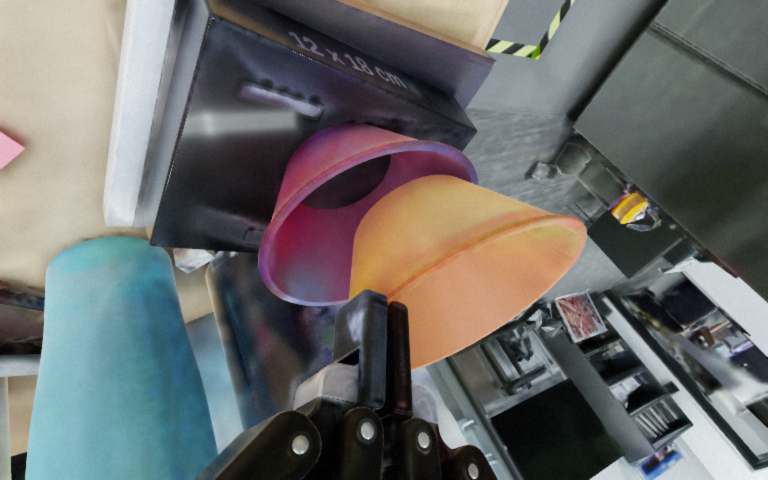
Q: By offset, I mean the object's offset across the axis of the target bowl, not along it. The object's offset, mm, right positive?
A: 19.7 mm
